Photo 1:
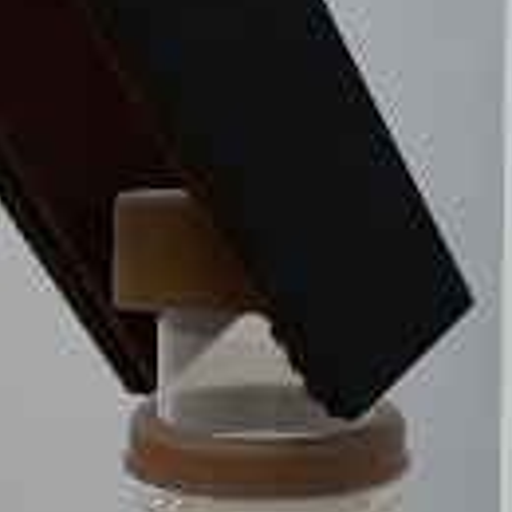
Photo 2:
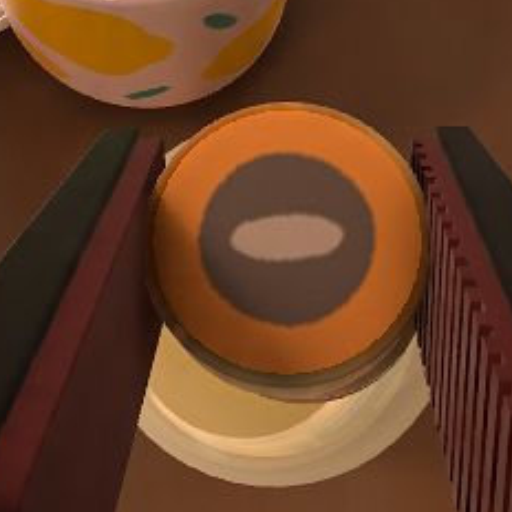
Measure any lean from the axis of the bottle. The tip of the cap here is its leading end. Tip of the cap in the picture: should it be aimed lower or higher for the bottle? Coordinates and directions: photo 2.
higher
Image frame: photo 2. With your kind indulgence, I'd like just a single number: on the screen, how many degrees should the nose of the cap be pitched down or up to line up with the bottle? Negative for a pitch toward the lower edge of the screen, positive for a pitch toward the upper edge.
+5°
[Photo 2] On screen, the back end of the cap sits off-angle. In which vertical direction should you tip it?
Down
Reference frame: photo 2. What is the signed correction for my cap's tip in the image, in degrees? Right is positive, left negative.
-6°
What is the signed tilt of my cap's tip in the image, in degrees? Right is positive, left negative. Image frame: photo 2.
6°
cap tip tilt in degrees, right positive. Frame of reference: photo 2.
6
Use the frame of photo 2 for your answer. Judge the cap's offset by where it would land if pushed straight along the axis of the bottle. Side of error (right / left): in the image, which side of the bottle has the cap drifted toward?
Left
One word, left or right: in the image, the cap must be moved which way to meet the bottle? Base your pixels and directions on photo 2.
right
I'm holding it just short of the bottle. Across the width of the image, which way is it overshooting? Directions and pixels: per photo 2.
To the left.
